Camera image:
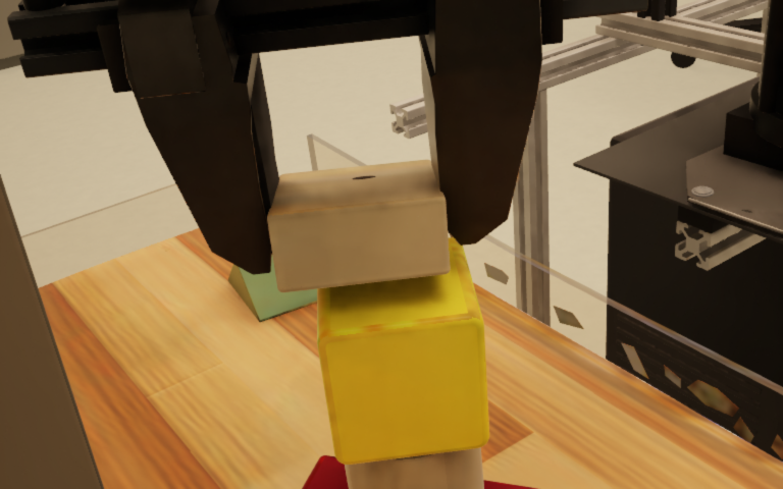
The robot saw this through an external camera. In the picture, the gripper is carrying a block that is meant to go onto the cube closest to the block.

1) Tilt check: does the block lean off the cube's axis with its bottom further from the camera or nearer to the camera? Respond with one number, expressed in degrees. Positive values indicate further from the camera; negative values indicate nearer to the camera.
-11
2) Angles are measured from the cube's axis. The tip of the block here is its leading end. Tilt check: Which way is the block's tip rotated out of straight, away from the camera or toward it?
The tip is rotated 11° toward the camera.
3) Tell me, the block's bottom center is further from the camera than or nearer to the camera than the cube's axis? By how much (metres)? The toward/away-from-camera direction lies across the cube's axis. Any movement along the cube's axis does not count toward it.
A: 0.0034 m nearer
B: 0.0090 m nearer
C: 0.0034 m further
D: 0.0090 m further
C
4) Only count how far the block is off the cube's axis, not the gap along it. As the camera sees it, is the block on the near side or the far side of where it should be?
the far side
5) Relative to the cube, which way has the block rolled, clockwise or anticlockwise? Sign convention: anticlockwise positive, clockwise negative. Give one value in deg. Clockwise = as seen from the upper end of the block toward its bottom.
0
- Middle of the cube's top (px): (393, 279)
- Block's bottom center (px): (363, 258)
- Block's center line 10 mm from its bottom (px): (357, 205)
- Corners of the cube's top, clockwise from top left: (319, 249), (460, 234), (480, 314), (317, 332)
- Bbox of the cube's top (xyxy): [317, 234, 480, 332]
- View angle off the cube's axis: 59°
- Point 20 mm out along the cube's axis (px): (383, 180)
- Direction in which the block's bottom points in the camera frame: [0.11, 0.95, 0.30]
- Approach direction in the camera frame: [0.09, 0.87, 0.48]
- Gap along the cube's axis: 0.0034 m
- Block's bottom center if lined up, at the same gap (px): (392, 263)
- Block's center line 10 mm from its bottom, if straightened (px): (357, 209)
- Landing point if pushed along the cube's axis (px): (365, 273)
